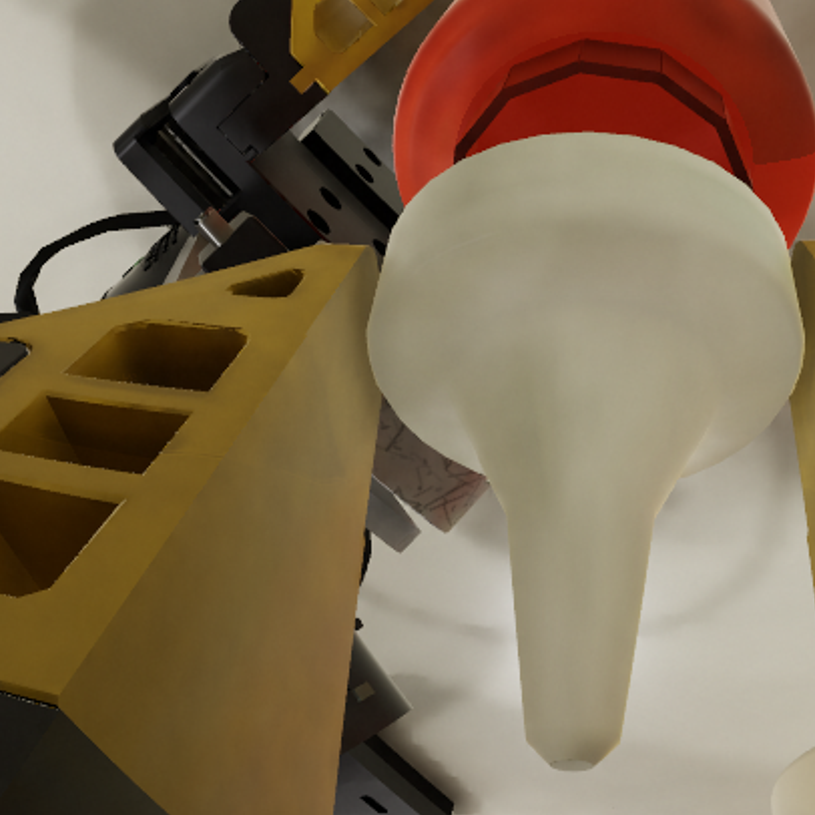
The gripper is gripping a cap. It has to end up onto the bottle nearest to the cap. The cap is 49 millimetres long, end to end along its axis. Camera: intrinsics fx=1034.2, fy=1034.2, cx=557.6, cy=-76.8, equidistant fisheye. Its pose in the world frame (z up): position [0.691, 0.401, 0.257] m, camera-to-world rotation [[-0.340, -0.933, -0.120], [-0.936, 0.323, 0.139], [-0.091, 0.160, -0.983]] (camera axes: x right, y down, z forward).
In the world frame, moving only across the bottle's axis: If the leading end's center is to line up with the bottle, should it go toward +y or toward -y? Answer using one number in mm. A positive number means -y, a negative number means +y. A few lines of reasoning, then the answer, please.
Move to the right ≈ 0.0 mm, along [-0.44, -0.90, 0.00]
Move further from the camera ≈ -1.9 mm, along [-0.90, 0.44, 0.00]
y: 0.0 × -0.9 + -1.9 × 0.44 = -0.8 mm
Answer: 0.8

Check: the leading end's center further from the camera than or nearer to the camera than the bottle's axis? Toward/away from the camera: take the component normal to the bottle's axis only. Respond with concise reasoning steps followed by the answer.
Leading end at [587, 285], bottle at [598, 205]
Gap along the axis ≈ 15.1 mm
Pushed straight on, it lands at [595, 221]
Its miss has a component of 15.3 px further from the camera
Scale that way ≈ 7.94 px/mm
Offset = 15.3 / 7.94 = 1.9 mm
Answer: Further

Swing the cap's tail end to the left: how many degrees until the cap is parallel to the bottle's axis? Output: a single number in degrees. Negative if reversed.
4

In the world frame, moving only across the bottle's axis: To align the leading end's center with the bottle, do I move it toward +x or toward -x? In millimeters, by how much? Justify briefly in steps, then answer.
Move to the right ≈ 0.0 mm, along [-0.44, -0.90, 0.00]
Move further from the camera ≈ -1.9 mm, along [-0.90, 0.44, 0.00]
x: 0.0 × -0.44 + -1.9 × -0.9 = 1.7 mm
Answer: +x, 1.7 mm

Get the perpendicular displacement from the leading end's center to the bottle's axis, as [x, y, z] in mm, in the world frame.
[1.7, -0.9, 0.0]

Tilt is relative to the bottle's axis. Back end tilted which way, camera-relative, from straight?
Away from the camera.

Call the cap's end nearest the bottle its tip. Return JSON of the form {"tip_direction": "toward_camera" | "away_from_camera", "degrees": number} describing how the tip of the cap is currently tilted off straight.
{"tip_direction": "toward_camera", "degrees": 15}

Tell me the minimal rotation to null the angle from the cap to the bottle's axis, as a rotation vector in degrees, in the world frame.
[3, 16, 0]
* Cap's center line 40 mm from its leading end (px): [575, 651]
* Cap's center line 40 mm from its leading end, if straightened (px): [546, 566]
